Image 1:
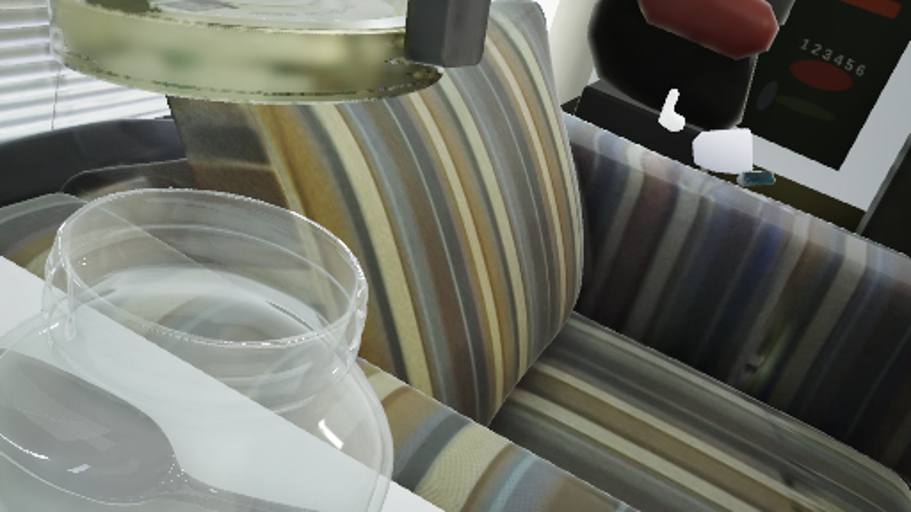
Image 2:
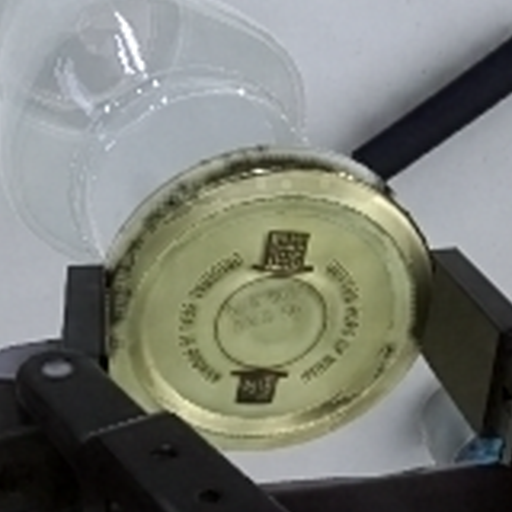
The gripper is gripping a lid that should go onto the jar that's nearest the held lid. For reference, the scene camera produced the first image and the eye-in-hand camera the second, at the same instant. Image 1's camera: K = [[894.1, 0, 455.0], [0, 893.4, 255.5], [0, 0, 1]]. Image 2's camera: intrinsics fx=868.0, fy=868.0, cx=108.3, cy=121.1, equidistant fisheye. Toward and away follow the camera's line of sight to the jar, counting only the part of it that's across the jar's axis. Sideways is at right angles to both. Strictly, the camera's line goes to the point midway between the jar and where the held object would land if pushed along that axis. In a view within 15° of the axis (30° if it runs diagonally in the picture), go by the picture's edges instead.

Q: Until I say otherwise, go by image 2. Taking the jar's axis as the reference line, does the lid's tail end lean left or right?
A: Left

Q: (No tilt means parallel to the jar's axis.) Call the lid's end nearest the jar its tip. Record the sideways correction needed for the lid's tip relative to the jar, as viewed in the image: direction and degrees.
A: Left, 10°

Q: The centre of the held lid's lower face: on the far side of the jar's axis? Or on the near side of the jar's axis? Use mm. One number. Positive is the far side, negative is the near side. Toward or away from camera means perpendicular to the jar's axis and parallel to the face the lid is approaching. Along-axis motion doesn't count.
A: -0.6
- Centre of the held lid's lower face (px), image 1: (256, 55)
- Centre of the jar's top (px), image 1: (221, 256)
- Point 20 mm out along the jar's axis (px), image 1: (239, 163)
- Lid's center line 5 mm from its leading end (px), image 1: (256, 26)
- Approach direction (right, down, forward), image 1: [-0.28, 0.85, 0.44]
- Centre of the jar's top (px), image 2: (204, 206)
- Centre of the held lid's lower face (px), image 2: (263, 295)
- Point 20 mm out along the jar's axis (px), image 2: (233, 246)
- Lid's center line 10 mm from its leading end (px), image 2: (272, 324)
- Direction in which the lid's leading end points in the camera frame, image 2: [-0.02, -0.37, 0.93]
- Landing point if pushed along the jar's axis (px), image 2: (200, 206)
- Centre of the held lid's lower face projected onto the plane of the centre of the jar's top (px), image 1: (217, 254)
